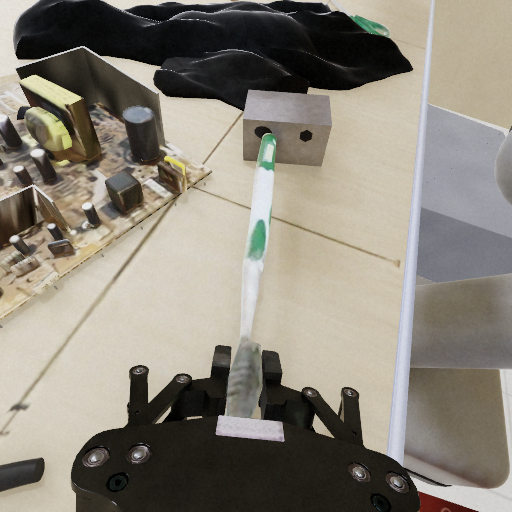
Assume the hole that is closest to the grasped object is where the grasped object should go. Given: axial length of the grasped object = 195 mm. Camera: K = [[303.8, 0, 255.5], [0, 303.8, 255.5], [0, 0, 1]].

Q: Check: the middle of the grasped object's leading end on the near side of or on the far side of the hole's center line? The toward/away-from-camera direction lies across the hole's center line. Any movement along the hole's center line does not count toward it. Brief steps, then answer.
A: Leading end at (269, 138), hole at (263, 132)
Gap along the axis ≈ 3.0 mm
Pushed straight in, it lands at (269, 135)
Its miss has a component of 2.4 px to the far side
Scale that way ≈ 1.17 px/mm
Offset = 2.4 / 1.17 = 2.1 mm
Final answer: Far side
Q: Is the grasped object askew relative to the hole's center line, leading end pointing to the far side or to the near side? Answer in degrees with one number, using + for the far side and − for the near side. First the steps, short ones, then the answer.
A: If it were straight, the grasped object would be seen about 34° from end-on
It's seen about 36° from end-on
Its rear end leans 36 - 34 = 2° to the far side, so its leading end points to the near side
Final answer: -2
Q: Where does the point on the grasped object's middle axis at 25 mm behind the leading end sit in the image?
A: (266, 159)
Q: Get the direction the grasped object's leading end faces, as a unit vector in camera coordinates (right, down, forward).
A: [0.10, -0.83, 0.55]
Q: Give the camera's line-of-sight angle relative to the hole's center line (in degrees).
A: 34
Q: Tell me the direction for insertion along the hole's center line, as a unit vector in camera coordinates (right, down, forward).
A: [0.09, -0.82, 0.56]
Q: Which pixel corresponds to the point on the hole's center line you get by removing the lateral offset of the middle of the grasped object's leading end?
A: (263, 135)
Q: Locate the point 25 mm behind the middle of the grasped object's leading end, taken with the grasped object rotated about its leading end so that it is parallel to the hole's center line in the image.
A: (267, 159)
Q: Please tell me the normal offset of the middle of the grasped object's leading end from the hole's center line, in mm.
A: 5.6
